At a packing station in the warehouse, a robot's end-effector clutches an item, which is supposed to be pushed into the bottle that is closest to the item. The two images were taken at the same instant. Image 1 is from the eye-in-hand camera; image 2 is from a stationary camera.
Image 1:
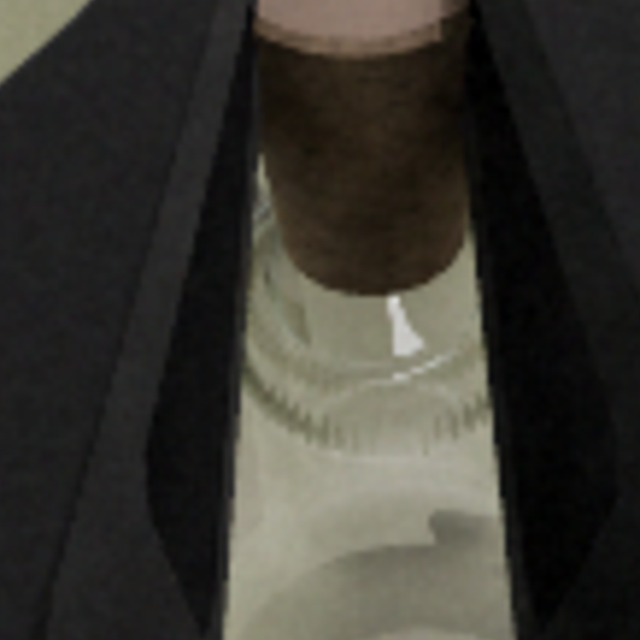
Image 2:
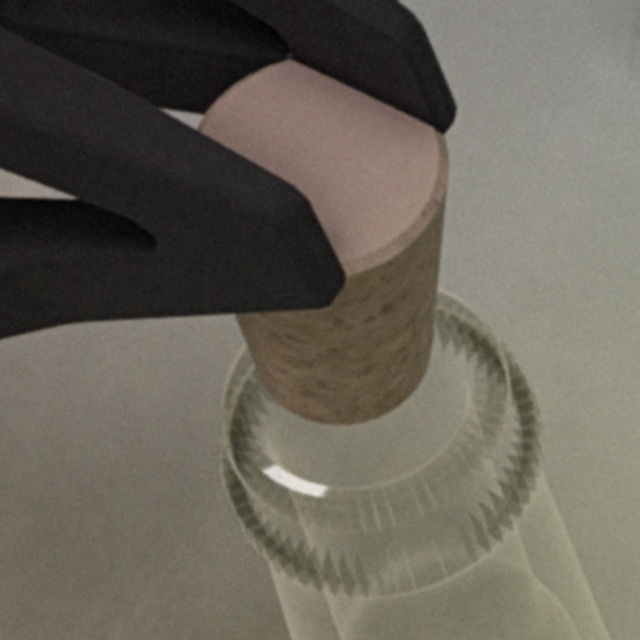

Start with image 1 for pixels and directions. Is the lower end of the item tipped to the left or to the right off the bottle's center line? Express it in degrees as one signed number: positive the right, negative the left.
-1
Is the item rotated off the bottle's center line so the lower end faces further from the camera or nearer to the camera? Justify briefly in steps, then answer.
If it were straight, the item would be seen about 33° from end-on
It's seen about 42° from end-on
Its rear end leans 42 - 33 = 9° further from the camera, so its lower end points nearer to the camera
Answer: nearer
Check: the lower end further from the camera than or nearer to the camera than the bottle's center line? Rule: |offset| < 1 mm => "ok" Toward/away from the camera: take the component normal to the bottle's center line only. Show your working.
Image 1: lower end at [374, 236], bottle at [376, 264]
Image 2: lower end at [343, 351], bottle at [359, 387]
Let g be the gap along the axis, d the offset away from image 1's camera, and s the offset to the right in image 1
s ≈ 0.0 mm
In image 1 it looks 2.8 mm out along the axis: 0.53 g + 0.85 d = 2.8
In image 2 it looks 3.7 mm out along the axis: 0.59 g - 0.59 d - 0.56 s = 3.7
Solving: g = 5.9 mm, d = -0.4 mm
Answer: ok
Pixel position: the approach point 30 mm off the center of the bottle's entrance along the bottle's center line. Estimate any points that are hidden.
[361, 74]
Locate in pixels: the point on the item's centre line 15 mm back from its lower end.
[368, 123]
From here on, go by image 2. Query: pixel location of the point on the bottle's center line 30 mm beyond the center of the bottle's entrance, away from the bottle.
[293, 200]
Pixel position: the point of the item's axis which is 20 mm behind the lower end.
[327, 241]
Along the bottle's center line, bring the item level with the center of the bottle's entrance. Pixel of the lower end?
[355, 386]
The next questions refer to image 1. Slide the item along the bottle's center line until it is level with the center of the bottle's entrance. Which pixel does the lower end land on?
[376, 267]
